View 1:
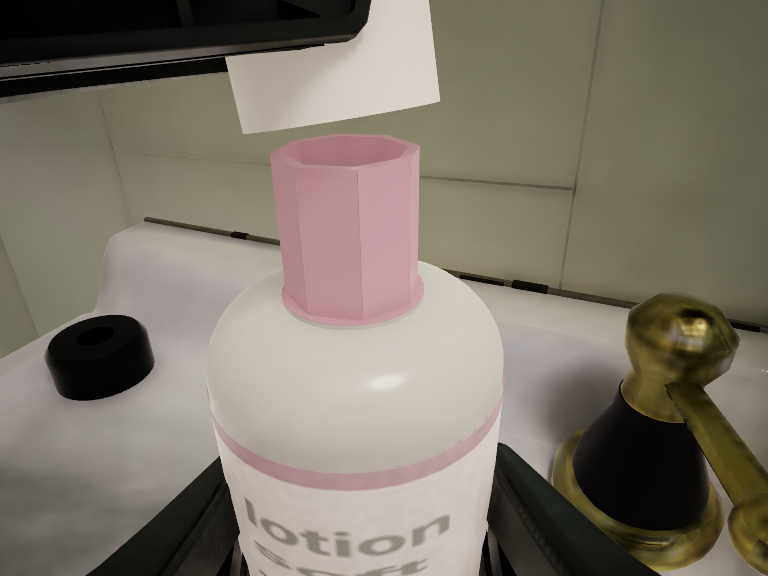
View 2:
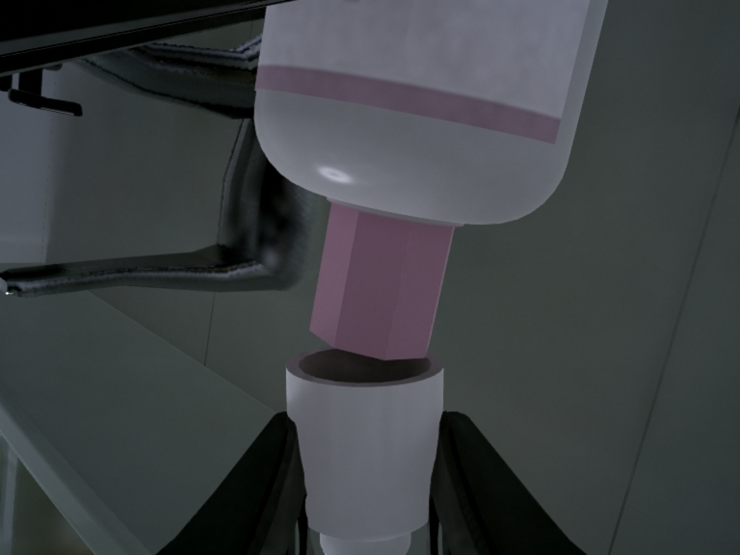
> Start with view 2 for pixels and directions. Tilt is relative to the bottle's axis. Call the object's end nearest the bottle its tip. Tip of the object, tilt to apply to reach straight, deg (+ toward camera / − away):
3°
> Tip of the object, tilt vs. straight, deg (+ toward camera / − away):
-3°
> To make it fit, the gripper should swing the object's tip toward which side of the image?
Right
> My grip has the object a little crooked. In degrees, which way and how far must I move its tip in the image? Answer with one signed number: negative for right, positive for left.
-11°
